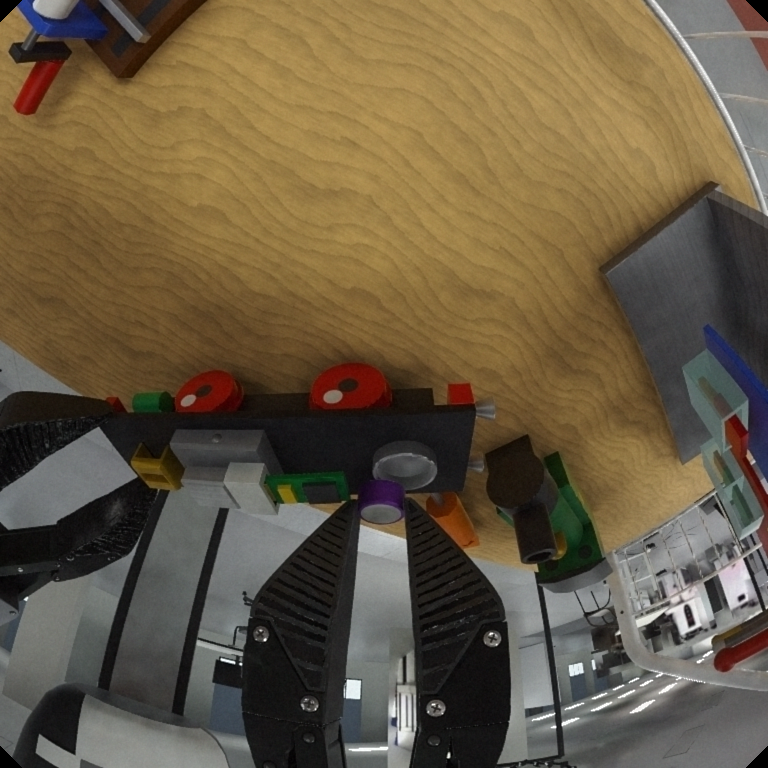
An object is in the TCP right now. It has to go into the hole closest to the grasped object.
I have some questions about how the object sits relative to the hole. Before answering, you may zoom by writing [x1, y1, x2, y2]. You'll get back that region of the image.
[290, 390, 450, 550]
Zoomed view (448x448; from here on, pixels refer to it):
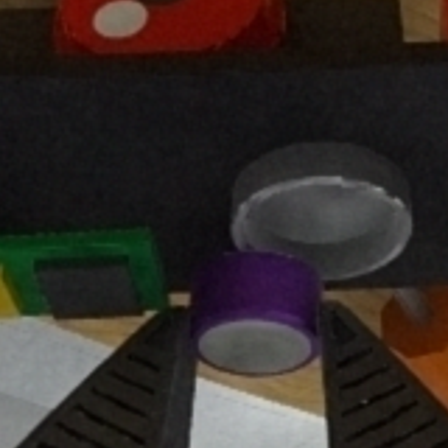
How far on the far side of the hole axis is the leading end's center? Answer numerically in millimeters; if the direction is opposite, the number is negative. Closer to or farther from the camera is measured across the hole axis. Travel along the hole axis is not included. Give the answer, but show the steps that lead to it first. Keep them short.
Leading end at [256, 284], hole at [321, 233]
Gap along the axis ≈ 0.2 mm
Pushed straight in, it lands at [256, 283]
Its miss has a component of 49.6 px to the far side
Scale that way ≈ 4.15 px/mm
Offset = 49.6 / 4.15 = 12.0 mm
Answer: +12.0
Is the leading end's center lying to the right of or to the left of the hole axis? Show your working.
Leading end at [256, 284], hole at [321, 233]
Gap along the axis ≈ 0.2 mm
Pushed straight in, it lands at [256, 283]
Its miss has a component of 64.3 px left
Scale that way ≈ 7.64 px/mm
Offset = 64.3 / 7.64 = 8.4 mm
Answer: Left
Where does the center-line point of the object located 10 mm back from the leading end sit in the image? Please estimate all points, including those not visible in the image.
[254, 348]
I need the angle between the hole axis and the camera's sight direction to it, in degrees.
55 deg
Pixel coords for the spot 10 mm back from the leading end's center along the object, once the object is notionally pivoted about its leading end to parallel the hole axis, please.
[255, 348]
